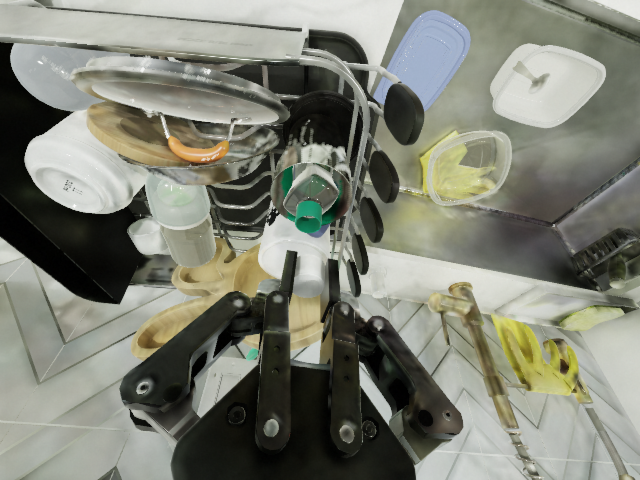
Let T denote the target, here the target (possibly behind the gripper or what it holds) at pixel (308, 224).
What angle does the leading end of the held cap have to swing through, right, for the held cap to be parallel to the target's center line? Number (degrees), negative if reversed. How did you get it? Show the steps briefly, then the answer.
Leading end at [307, 266]
10 mm back along its center line: [307, 277]
If it were straight, that would be at [306, 279]
The difference has a component of 0.5 px right
At about 1.51 px/mm, that's 0.5 / 1.51 = 0.3 mm
Its tail end leans asin(0.3 / 10) = 2° that way, so its leading end points left
Final answer: 2
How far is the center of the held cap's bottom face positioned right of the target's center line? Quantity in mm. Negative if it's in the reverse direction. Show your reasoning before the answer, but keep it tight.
Leading end at [307, 266], target at [308, 224]
Gap along the axis ≈ 34.7 mm
Pushed straight on, it lands at [311, 229]
Its miss has a component of 3.4 px right
Scale that way ≈ 1.31 px/mm
Offset = 3.4 / 1.31 = 2.6 mm
Final answer: 2.6
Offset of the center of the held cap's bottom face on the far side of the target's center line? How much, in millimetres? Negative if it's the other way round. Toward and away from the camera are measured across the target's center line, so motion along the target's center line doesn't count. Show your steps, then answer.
Leading end at [307, 266], target at [308, 224]
Gap along the axis ≈ 34.7 mm
Pushed straight on, it lands at [311, 229]
Its miss has a component of 5.2 px farther from the camera
Scale that way ≈ 0.89 px/mm
Offset = 5.2 / 0.89 = 5.8 mm
Final answer: 5.8
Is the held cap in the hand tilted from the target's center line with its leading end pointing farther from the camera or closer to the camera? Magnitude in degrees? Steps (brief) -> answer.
If it were straight, the held cap would be seen about 55° from end-on
It's seen about 45° from end-on
Its tail end leans 55 - 45 = 10° closer to the camera, so its leading end points farther from the camera
Final answer: Farther, 10°
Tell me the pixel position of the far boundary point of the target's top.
[307, 233]
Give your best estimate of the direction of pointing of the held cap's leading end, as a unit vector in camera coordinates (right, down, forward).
[-0.01, -0.63, 0.78]
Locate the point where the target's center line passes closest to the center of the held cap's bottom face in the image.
[304, 261]
